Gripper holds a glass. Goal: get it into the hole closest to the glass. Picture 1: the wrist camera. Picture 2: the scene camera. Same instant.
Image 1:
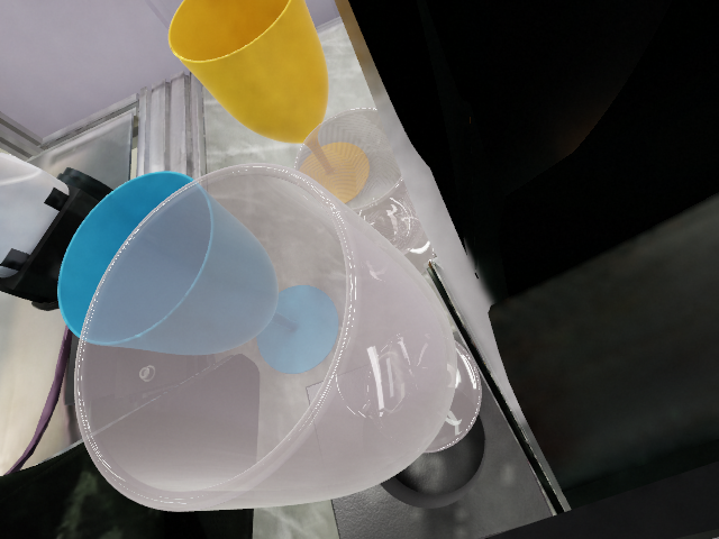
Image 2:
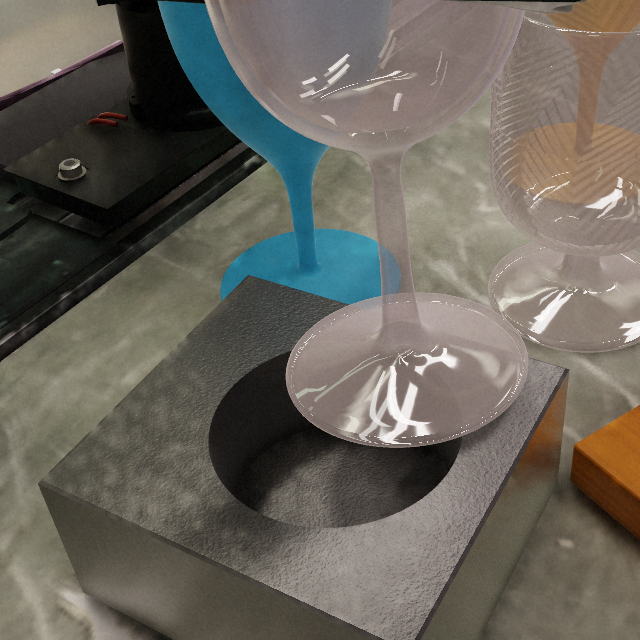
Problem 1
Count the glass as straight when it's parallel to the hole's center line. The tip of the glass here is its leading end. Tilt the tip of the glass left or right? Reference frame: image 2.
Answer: Left
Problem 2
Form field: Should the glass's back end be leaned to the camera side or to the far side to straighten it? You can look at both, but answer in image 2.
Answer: The back end should be leaned 4° to the camera side.
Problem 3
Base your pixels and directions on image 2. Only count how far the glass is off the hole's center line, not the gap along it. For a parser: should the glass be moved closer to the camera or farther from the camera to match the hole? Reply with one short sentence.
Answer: It should be moved closer to the camera.
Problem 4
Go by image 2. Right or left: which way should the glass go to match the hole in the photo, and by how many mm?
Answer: Left, 20.9 mm
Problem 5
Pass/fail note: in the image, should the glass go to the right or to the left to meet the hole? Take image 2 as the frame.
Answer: To the left
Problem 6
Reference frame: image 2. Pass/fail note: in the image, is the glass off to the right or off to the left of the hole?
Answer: Off to the right
